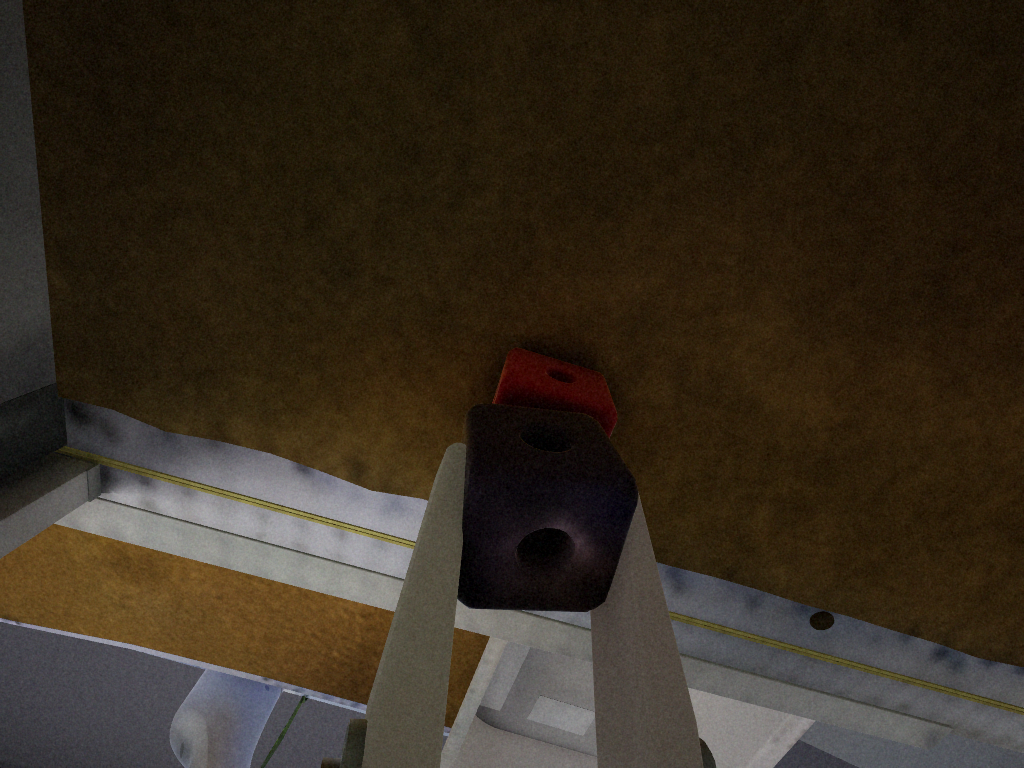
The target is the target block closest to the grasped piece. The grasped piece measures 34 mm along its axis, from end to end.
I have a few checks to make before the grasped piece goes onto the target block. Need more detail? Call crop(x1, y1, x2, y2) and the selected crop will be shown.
crop(380, 340, 690, 650)
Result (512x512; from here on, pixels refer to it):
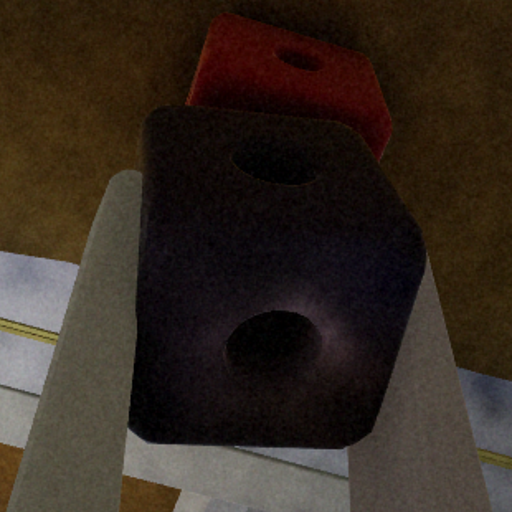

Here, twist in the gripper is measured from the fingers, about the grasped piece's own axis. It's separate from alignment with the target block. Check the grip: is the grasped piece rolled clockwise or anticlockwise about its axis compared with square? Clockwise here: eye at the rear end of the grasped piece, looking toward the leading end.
anticlockwise

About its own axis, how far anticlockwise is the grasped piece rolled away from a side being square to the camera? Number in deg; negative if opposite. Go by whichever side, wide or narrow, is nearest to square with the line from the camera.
-23

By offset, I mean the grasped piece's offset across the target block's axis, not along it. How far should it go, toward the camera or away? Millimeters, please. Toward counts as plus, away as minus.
+1 mm

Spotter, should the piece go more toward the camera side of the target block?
Yes

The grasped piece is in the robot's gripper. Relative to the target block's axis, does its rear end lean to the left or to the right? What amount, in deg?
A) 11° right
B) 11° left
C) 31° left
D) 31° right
A

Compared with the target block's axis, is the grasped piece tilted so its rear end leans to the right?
yes

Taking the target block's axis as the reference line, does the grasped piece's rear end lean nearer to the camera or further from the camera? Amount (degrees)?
0°

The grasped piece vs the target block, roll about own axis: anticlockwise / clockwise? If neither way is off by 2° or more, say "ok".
anticlockwise

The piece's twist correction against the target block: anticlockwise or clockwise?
The twist correction is clockwise.
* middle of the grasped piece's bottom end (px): [233, 201]
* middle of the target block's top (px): [268, 181]
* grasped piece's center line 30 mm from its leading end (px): [267, 328]
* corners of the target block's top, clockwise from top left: [202, 70], [393, 126], [327, 282], [153, 232]
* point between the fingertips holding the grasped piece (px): [254, 219]
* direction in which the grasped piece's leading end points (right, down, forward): [-0.12, -0.38, 0.92]
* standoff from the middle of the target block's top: 5 mm
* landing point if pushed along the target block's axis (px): [235, 185]
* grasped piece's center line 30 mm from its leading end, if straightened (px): [220, 327]
